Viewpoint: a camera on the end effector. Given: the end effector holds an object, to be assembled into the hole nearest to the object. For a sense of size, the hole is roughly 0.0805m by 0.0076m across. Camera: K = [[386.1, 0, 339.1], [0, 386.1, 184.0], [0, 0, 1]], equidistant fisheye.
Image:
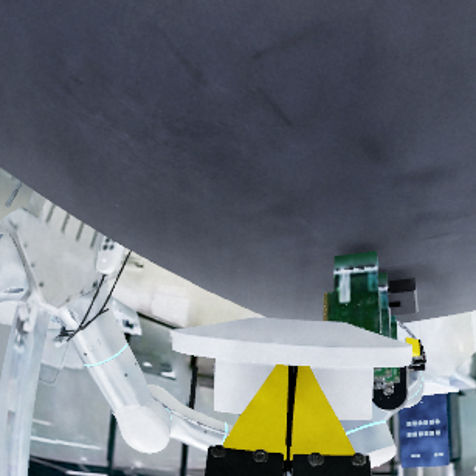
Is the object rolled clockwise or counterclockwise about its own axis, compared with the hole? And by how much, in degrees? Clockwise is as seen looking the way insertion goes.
Clockwise, 7°
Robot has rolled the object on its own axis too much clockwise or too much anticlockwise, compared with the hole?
clockwise
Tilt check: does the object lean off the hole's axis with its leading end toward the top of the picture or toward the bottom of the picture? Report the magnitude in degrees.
Down, 4°
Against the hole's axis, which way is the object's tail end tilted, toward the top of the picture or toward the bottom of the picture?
Up
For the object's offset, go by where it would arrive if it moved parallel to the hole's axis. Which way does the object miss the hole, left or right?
left
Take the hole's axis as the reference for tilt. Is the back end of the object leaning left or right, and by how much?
Right, 20°
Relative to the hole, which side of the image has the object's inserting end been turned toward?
Left
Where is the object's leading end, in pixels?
(299, 323)
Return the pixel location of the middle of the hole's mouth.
(372, 306)
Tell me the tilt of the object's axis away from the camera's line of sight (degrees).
3°
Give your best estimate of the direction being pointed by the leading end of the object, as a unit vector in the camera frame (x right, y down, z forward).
[-0.09, 0.31, 0.95]
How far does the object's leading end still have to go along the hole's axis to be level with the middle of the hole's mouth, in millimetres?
Hard to tell when looking along the axis: about 207 to 262 mm. A look from the side would help.
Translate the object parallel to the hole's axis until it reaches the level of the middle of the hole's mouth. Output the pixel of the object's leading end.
(352, 307)
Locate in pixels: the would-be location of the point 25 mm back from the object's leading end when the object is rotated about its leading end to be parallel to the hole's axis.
(288, 326)
